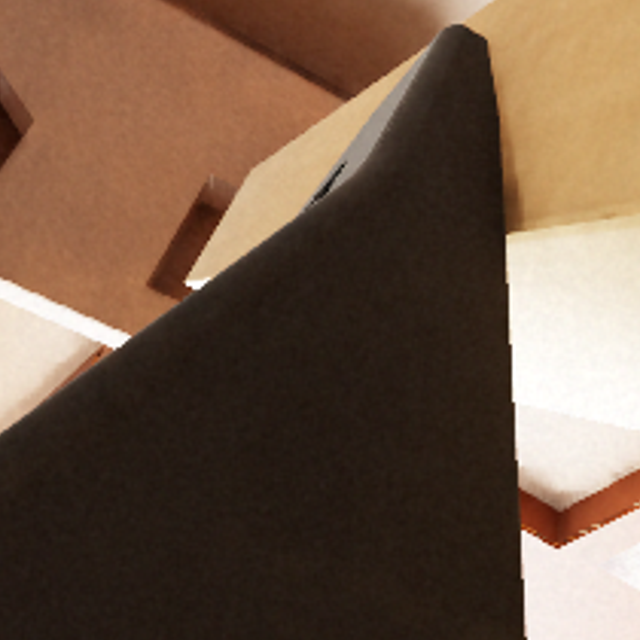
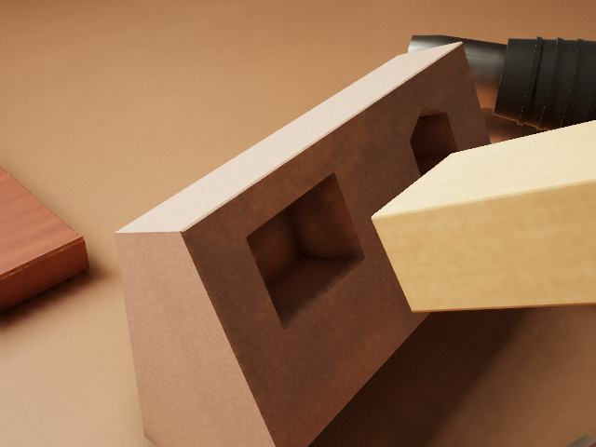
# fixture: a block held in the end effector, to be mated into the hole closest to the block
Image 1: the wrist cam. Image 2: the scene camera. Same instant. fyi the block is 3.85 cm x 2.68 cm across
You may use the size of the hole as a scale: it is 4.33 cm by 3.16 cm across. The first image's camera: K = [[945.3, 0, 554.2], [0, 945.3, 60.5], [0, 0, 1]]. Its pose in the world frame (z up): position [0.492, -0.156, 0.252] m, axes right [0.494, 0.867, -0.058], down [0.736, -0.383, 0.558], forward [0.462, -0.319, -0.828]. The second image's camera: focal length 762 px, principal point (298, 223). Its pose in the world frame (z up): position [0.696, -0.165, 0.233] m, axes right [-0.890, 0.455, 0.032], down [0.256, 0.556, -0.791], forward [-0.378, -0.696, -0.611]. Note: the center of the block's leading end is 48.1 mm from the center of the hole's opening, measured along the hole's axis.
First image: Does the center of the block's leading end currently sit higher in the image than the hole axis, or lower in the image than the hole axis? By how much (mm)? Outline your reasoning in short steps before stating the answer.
Leading end at (300, 266), hole at (256, 265)
Gap along the axis ≈ 48.1 mm
Pushed straight in, it lands at (251, 294)
Its miss has a component of 28.9 px toward the bottom of the picture
Scale that way ≈ 3.98 px/mm
Offset = 28.9 / 3.98 = 7.3 mm
So: lower, 7.3 mm
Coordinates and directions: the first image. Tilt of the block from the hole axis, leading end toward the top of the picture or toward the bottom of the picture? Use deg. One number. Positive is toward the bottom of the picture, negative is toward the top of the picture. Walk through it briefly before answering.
Leading end at (300, 266)
50 mm back along its center line: (364, 257)
If it were straight, that would be at (376, 223)
The difference has a component of 34.6 px toward the bottom of the picture
At about 5.92 px/mm, that's 34.6 / 5.92 = 5.8 mm
Its rear end leans asin(5.8 / 50) = 7° that way, so its leading end points toward the top of the picture
So: -7
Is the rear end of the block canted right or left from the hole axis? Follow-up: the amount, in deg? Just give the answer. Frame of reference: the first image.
left, 2 deg
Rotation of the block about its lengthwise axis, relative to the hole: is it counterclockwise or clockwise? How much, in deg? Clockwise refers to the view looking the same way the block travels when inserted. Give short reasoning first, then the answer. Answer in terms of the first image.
Across its leading end, its midline runs from (268, 325) to (331, 210)
Matched to the hole, that would run from (269, 326) to (330, 210)
So it's rolled about 1° clockwise
So: clockwise, 1 deg
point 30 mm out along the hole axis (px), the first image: (285, 246)
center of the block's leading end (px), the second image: (431, 229)
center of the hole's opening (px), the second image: (310, 248)
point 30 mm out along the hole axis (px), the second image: (388, 248)
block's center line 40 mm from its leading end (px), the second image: (576, 208)
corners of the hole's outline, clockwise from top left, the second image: (245, 237), (334, 171), (365, 258), (284, 331)
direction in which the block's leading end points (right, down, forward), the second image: [-0.66, 0.12, 0.74]
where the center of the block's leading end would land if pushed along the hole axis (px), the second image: (298, 232)
